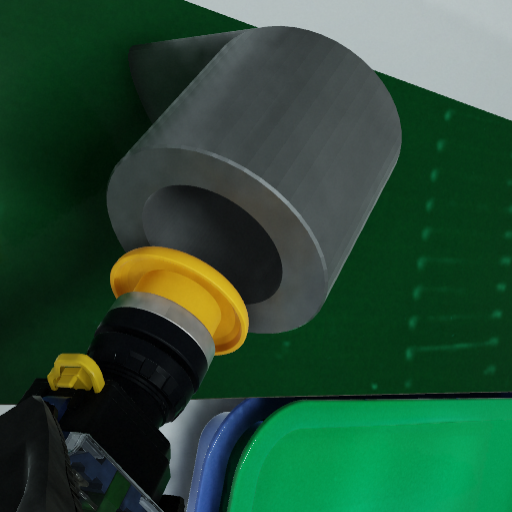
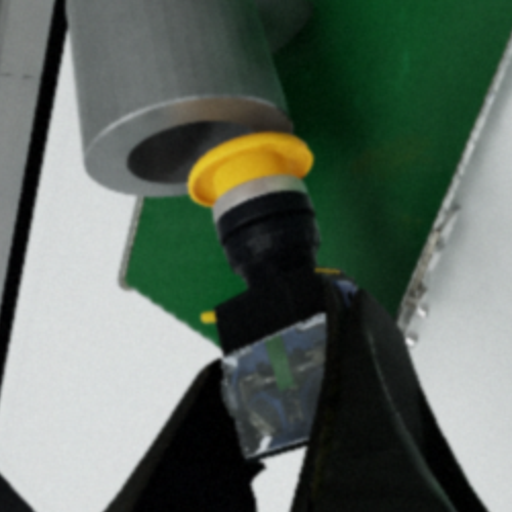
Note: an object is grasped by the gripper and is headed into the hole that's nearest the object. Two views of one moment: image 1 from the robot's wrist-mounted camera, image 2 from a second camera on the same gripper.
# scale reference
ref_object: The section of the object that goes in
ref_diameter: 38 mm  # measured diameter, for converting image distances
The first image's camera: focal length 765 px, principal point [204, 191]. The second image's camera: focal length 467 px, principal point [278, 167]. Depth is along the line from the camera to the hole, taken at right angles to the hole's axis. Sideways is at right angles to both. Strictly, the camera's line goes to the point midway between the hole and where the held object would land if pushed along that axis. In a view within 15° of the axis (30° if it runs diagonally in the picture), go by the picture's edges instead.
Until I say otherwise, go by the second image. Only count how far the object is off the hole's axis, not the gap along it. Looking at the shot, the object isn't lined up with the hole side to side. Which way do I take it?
Left

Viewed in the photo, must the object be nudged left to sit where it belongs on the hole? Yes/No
Yes

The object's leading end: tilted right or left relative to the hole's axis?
left

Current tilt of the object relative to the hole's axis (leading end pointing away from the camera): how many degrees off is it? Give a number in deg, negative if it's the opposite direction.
5

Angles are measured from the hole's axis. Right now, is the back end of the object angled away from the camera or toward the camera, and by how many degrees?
Toward the camera, 5 degrees

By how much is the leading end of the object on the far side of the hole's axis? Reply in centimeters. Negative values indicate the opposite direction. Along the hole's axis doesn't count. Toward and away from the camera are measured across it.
0.34
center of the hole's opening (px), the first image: [209, 247]
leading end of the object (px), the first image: [184, 290]
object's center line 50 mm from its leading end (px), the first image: [89, 464]
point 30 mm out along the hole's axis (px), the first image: [146, 337]
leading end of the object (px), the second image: [247, 162]
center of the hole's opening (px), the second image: [194, 155]
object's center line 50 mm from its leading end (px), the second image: [298, 326]
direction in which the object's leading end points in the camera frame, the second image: [-0.29, -0.85, 0.45]
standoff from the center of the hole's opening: 0.46 cm
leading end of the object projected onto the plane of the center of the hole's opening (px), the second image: [244, 149]
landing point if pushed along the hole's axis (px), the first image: [193, 278]

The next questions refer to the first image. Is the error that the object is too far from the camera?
Yes

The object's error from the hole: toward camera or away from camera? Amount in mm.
Away from camera, 15.3 mm.

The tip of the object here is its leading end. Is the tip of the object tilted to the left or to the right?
The tip is tilted to the left.
